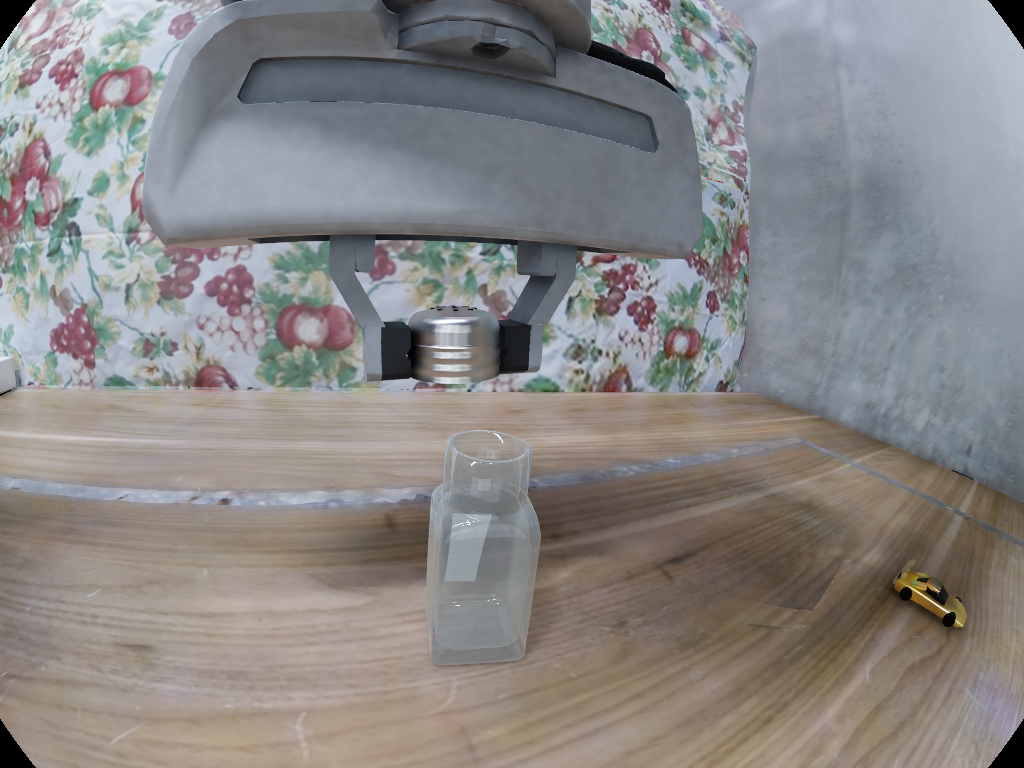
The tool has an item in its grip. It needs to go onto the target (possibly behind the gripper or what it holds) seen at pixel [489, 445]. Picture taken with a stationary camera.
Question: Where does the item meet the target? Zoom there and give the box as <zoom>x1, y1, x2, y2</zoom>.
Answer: <zoom>270, 260, 540, 530</zoom>
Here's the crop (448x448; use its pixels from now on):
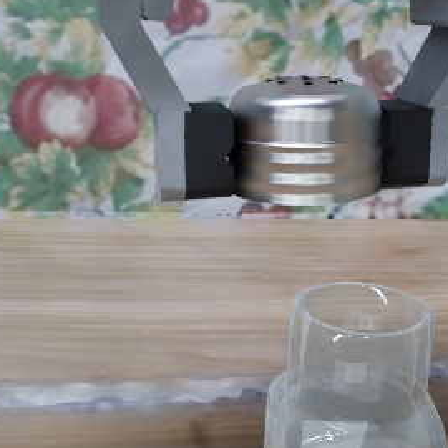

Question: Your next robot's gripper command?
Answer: Swing the item's tail end 4° to the right, pivoting on its leading end. Move the item 14.5 mm to the right and 7.8 mm toward the viewer. Then guide it straight on.

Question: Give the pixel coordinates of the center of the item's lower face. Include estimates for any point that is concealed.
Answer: [304, 184]

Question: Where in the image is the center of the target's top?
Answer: [363, 307]

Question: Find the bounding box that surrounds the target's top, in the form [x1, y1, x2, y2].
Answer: [291, 281, 435, 338]

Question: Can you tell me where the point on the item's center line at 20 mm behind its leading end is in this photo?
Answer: [304, 89]

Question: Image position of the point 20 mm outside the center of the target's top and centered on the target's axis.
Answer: [373, 214]

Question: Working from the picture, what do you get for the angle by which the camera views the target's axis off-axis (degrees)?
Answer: 68°

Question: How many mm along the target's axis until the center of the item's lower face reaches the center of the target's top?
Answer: 23.1 mm

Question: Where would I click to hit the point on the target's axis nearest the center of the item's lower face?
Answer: [374, 199]

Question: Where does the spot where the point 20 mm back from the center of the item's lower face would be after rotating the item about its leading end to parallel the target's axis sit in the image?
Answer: [312, 89]

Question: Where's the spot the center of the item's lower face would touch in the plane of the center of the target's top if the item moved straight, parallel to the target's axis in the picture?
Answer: [296, 288]
